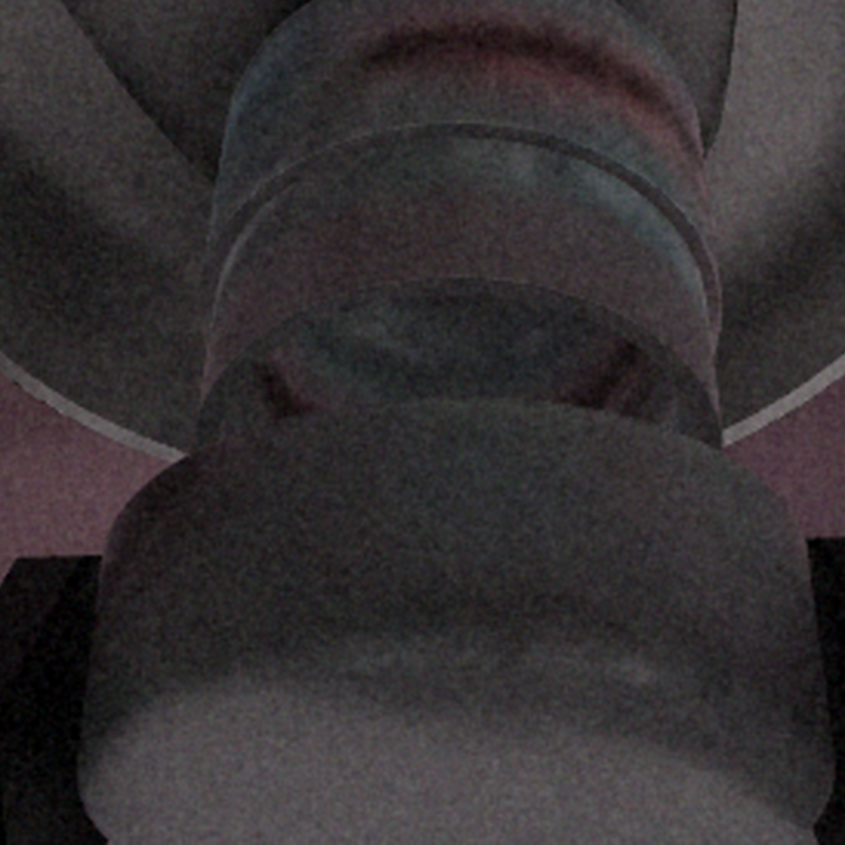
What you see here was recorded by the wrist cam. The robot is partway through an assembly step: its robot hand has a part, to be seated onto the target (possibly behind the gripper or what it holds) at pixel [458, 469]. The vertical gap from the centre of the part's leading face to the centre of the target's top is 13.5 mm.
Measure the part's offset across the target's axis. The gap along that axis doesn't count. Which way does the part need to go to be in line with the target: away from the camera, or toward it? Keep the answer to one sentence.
It needs to go away from the camera.
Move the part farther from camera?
Yes
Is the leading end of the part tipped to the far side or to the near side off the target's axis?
Near side
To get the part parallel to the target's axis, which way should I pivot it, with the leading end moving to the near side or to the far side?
Far side
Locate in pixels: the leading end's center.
(455, 579)
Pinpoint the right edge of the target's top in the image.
(725, 472)
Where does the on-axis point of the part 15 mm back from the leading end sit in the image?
(456, 761)
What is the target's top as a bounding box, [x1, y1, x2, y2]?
[198, 280, 723, 626]
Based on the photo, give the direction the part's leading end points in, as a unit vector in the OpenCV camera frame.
[-0.01, -0.80, 0.60]
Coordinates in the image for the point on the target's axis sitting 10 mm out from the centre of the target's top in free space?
(457, 563)
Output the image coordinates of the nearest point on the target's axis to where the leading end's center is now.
(457, 598)
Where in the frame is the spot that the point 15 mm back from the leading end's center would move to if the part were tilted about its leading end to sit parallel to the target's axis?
(453, 745)
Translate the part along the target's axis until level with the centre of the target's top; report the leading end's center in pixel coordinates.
(456, 450)
